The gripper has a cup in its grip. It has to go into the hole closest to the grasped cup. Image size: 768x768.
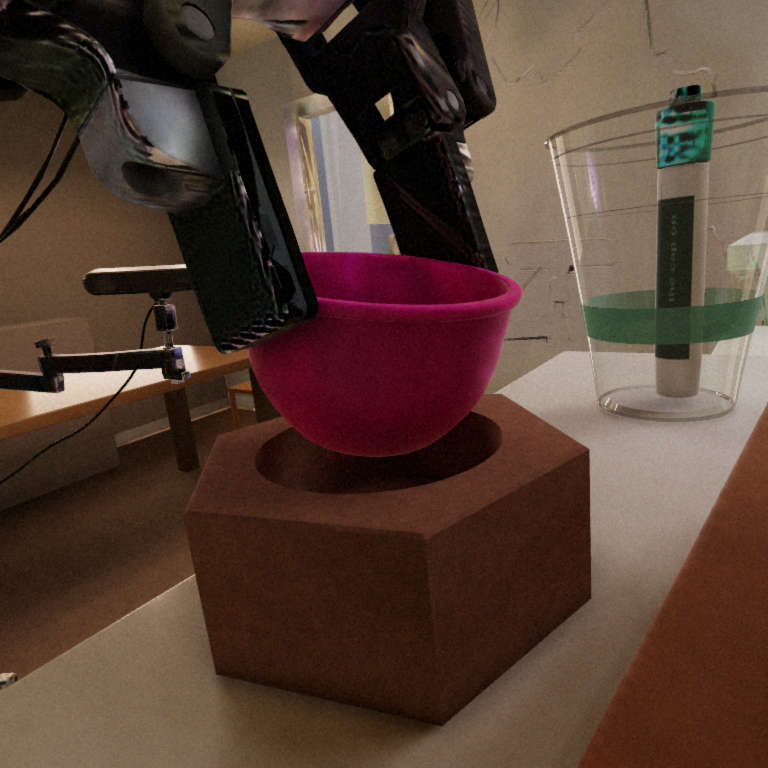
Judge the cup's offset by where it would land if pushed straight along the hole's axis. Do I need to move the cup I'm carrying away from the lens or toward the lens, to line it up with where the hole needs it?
I need to move it toward the lens.
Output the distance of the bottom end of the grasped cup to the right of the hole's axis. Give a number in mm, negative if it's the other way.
-2
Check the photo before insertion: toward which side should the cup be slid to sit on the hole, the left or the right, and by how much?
The right, 2 mm
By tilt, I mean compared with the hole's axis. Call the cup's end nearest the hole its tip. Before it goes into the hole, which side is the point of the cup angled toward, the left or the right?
It's angled toward the left.
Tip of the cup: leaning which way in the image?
Left
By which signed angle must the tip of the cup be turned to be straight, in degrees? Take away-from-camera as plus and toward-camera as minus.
-9°
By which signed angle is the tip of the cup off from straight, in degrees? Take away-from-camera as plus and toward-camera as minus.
+9°
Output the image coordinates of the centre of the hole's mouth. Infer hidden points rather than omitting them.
(378, 439)
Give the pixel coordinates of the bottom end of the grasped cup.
(368, 422)
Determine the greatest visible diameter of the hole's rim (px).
249 px
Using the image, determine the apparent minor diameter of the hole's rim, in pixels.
85 px
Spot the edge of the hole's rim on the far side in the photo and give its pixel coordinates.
(373, 406)
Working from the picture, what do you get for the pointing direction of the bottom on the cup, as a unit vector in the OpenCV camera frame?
[-0.07, 0.93, 0.37]
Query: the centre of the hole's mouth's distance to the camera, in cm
12.4 cm
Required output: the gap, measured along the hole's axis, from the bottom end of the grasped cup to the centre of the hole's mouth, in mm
3 mm
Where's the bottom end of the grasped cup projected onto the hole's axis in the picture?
(376, 425)
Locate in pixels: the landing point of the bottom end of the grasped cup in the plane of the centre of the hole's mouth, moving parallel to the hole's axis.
(370, 436)
